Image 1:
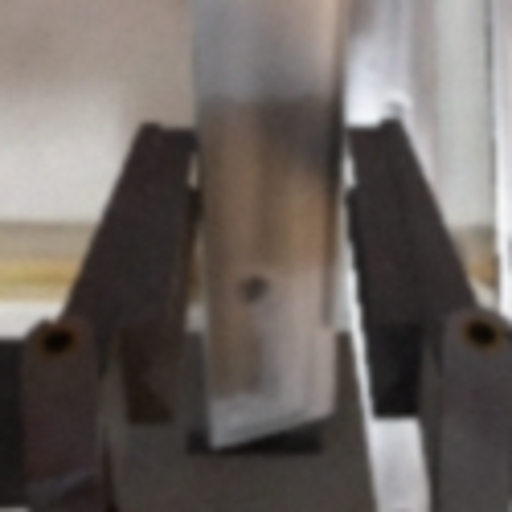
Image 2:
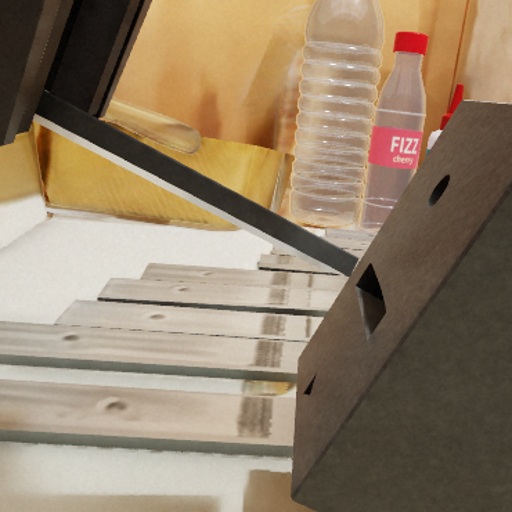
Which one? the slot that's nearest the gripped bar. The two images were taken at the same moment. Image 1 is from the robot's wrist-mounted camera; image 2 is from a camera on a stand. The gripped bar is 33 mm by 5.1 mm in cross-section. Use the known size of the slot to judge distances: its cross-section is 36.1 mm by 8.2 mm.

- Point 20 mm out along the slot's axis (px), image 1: (255, 387)
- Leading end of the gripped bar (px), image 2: (339, 263)
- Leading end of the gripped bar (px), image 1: (271, 423)
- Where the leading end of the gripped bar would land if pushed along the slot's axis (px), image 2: (372, 282)

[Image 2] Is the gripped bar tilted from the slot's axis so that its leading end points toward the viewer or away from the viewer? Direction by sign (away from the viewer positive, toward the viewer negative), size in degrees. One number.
+1

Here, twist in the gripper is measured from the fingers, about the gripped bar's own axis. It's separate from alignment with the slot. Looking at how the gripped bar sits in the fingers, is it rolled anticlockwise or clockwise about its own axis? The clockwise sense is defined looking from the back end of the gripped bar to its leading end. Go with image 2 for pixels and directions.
Anticlockwise

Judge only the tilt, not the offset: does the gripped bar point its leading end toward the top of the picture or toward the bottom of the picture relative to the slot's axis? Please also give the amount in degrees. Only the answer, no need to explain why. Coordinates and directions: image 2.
2° up

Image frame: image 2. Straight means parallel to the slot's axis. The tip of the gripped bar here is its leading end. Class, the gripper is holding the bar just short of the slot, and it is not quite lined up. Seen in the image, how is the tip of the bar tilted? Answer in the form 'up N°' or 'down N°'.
up 2°
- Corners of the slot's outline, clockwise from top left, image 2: (371, 260), (388, 309), (367, 340), (355, 285)
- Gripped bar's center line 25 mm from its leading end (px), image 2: (245, 214)
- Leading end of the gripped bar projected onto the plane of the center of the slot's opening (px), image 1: (270, 449)

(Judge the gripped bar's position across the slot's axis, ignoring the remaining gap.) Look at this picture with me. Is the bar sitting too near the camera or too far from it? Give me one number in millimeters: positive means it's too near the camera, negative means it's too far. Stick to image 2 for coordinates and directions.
-3.8 mm

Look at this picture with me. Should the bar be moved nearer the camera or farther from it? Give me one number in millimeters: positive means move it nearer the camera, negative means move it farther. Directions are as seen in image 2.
+3.8 mm
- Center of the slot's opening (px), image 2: (369, 296)
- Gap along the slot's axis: 9.6 mm
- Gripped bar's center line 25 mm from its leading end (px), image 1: (271, 350)
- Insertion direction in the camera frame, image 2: [0.86, 0.46, 0.22]
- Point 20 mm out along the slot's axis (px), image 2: (296, 255)
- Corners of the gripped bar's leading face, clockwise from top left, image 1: (207, 433), (327, 398), (334, 413), (212, 450)
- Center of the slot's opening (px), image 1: (253, 441)

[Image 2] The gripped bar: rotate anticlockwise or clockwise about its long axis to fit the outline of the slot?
Clockwise

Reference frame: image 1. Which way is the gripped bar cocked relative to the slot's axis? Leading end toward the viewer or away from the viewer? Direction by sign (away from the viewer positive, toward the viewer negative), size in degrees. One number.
-1

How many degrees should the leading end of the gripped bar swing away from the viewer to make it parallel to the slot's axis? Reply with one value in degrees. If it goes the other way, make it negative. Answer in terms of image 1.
+1

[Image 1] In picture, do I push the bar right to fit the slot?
No

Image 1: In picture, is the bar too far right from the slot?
Yes
